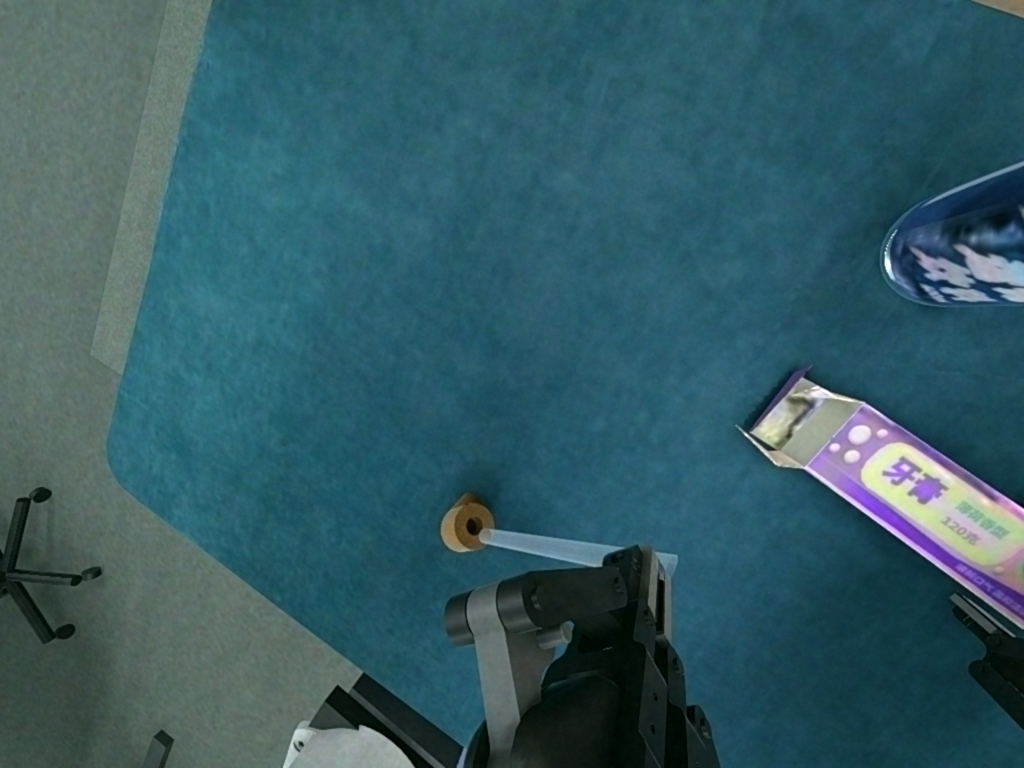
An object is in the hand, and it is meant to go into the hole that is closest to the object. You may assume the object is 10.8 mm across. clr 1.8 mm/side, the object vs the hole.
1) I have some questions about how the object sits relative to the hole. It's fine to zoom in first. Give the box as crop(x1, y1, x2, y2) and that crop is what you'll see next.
crop(440, 490, 540, 590)
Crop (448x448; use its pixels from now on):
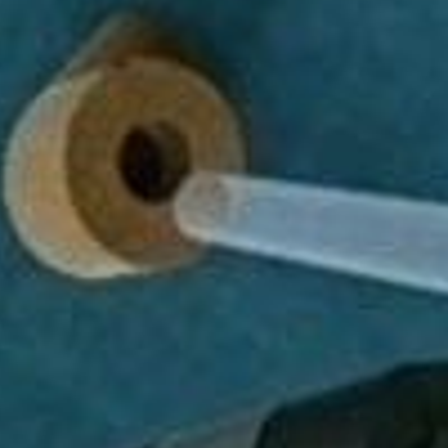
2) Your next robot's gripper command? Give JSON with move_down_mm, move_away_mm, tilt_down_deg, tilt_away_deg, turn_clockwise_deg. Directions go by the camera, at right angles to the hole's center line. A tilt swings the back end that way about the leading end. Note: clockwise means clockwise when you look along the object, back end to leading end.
{"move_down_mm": -8.8, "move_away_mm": -2.6, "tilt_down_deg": -8, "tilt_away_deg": 3, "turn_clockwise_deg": 0}
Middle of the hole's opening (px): (155, 160)
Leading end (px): (202, 205)
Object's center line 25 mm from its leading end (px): (268, 216)
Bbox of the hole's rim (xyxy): [117, 118, 192, 204]
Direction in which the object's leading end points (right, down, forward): [-0.47, 0.23, 0.85]
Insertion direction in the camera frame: [-0.50, 0.36, 0.79]
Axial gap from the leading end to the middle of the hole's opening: 10.1 mm
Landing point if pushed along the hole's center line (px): (177, 209)
